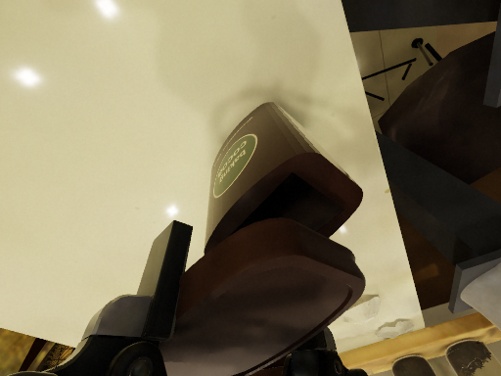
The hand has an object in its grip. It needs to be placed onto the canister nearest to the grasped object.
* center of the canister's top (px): (279, 229)
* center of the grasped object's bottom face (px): (242, 306)
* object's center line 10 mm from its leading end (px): (246, 332)
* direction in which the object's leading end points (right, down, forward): [-0.21, -0.56, 0.80]
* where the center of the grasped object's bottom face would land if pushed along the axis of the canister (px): (237, 241)
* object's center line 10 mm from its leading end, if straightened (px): (243, 332)
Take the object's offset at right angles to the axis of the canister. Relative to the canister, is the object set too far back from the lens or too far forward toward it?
Too far back from the lens, 3.4 mm.
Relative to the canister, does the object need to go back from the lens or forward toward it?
Forward toward the lens, 3.4 mm.
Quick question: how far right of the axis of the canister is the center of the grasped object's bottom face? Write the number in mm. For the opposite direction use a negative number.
-25.0
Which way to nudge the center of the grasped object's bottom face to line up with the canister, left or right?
right
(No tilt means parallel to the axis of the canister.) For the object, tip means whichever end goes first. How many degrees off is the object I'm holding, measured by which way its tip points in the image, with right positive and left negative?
-6°
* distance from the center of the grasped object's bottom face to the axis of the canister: 25.2 mm
